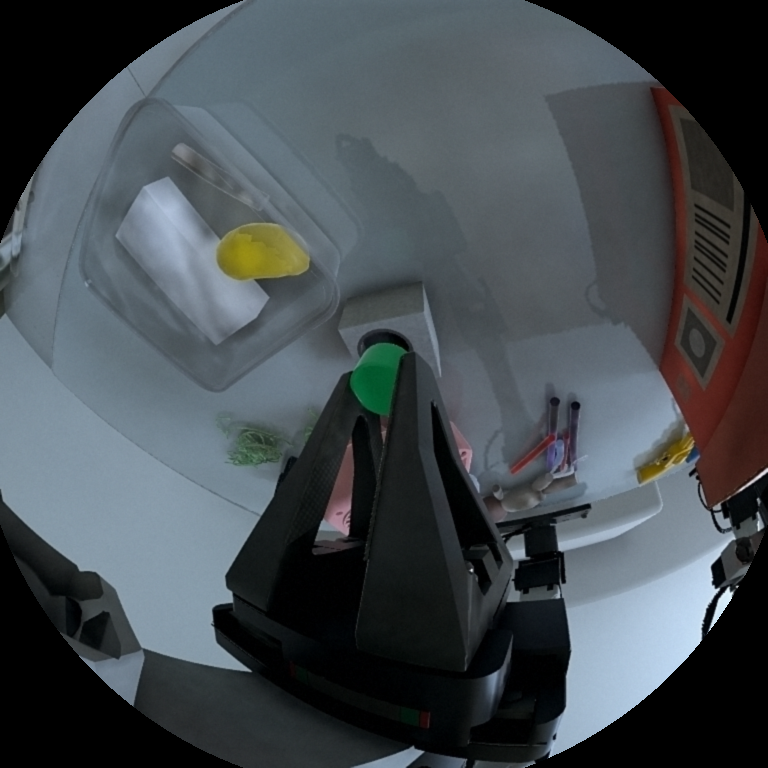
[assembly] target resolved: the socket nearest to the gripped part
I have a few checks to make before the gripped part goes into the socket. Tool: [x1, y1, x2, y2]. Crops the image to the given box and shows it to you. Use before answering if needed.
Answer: [260, 240, 490, 470]
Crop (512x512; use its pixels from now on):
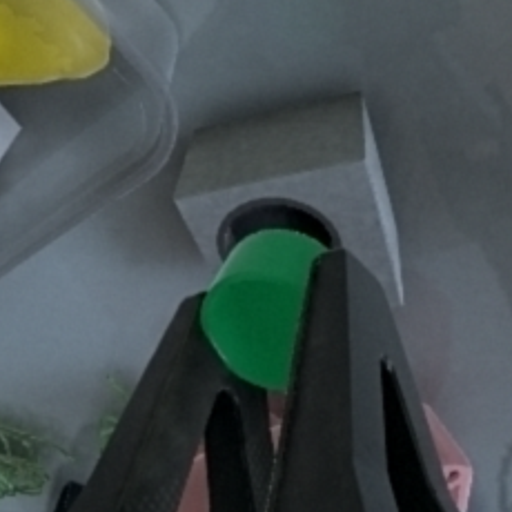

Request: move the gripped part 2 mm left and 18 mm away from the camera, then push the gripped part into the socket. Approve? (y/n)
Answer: No. Tilt the gripped part's back end 12° right and 10° away from the camera, pivoting on its leading end. Then make that move, and slide it straight in.

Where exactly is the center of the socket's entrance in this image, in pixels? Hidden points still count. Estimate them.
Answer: (279, 248)

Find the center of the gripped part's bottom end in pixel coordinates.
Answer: (288, 288)

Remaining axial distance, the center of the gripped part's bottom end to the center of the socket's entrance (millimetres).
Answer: 28 mm

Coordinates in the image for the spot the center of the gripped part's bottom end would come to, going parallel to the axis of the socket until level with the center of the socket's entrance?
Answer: (296, 182)

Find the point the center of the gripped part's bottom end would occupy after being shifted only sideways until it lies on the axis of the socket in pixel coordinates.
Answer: (268, 354)
